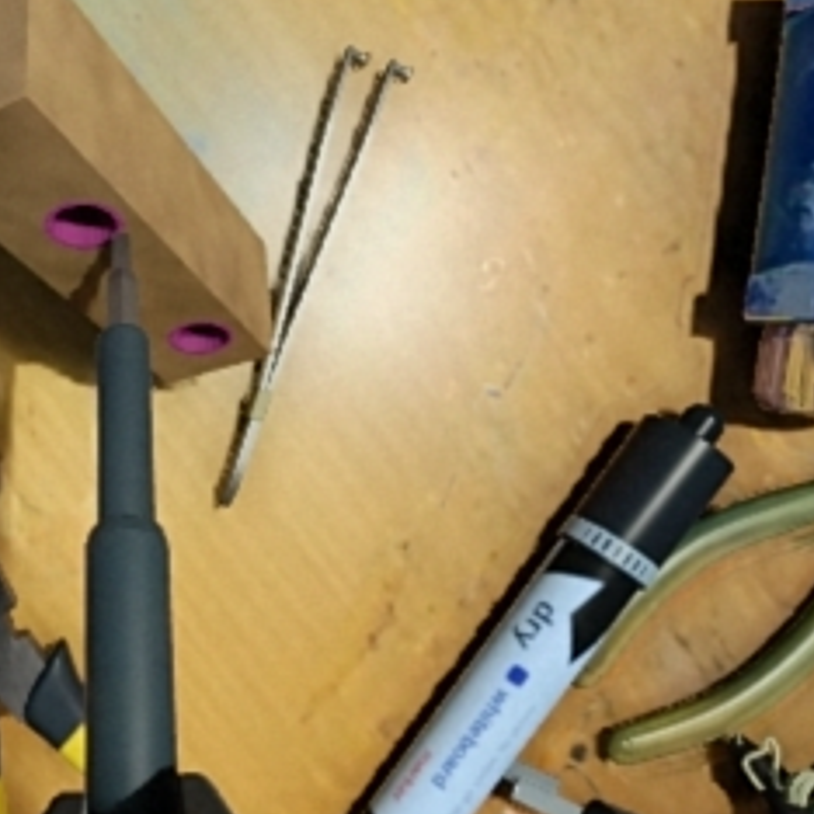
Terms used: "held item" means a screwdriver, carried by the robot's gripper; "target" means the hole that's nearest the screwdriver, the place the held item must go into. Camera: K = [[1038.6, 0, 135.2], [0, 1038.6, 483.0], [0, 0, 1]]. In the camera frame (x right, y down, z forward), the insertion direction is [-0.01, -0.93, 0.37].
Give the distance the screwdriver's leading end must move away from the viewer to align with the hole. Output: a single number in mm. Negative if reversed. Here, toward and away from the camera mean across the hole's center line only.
0
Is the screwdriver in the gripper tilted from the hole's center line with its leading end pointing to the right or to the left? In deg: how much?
0 deg
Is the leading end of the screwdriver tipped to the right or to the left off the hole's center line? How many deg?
0 deg
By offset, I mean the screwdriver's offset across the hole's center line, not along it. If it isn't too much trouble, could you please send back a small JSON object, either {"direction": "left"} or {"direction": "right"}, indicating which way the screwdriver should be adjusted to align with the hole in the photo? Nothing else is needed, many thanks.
{"direction": "left"}
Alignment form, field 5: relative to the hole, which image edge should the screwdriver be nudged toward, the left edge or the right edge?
Left edge
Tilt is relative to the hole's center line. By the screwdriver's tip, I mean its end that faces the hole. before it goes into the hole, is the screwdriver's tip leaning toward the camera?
no
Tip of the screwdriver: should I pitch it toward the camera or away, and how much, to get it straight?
Toward, 4°
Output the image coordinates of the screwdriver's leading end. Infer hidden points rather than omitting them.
(121, 233)
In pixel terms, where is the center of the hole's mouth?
(83, 225)
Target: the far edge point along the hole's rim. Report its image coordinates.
(84, 245)
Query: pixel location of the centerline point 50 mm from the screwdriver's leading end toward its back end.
(127, 561)
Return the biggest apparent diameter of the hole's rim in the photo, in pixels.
67 px
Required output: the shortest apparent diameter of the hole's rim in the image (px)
40 px
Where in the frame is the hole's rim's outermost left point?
(50, 225)
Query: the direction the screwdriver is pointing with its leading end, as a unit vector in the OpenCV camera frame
[-0.02, -0.90, 0.44]
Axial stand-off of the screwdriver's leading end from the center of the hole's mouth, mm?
1 mm
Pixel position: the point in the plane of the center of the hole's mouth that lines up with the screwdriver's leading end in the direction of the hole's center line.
(121, 226)
